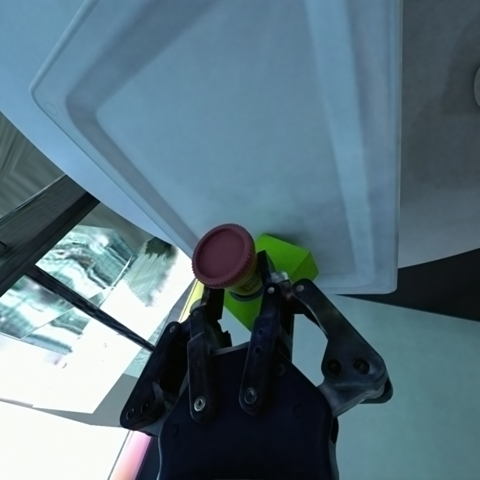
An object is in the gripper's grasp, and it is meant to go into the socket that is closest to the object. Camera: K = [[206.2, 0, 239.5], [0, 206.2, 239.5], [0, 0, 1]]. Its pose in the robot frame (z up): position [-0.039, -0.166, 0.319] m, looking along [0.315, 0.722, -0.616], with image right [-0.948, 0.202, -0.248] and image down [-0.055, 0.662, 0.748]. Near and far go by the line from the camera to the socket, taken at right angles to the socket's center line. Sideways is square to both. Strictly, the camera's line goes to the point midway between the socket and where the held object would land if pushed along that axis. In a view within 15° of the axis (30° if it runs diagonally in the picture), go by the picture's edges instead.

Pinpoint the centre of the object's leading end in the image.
[247, 276]
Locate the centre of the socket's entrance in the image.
[249, 278]
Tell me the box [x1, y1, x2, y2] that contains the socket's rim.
[231, 262, 268, 298]
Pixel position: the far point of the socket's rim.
[240, 267]
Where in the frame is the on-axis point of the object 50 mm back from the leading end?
[219, 252]
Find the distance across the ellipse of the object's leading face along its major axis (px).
40 px
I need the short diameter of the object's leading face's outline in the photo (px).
33 px
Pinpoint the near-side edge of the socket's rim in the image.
[259, 292]
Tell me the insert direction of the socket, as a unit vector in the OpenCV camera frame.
[0.46, 0.65, 0.60]
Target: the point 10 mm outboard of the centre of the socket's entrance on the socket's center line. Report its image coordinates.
[244, 273]
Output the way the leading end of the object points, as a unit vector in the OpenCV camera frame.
[0.44, 0.49, 0.75]
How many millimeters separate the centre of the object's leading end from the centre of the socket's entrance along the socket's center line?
16.8 mm
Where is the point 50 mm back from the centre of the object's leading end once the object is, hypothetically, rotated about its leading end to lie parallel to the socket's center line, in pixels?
[219, 241]
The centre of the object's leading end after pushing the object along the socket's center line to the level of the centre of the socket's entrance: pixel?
[254, 285]
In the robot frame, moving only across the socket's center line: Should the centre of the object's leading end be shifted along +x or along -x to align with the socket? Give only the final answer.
+x
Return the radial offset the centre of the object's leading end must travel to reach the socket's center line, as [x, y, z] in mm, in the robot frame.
[7.9, 2.3, -7.8]
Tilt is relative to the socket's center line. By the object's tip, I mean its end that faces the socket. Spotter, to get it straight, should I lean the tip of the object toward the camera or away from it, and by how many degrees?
Toward the camera, 11.1°
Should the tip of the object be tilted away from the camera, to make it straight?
No
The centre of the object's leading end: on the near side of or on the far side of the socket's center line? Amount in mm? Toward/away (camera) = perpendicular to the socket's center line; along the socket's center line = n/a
Near side, 11.4 mm
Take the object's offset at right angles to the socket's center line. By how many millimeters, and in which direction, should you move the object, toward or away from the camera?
11.4 mm away from the camera
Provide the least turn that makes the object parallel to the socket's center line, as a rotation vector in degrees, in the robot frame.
[11, 3, 4]
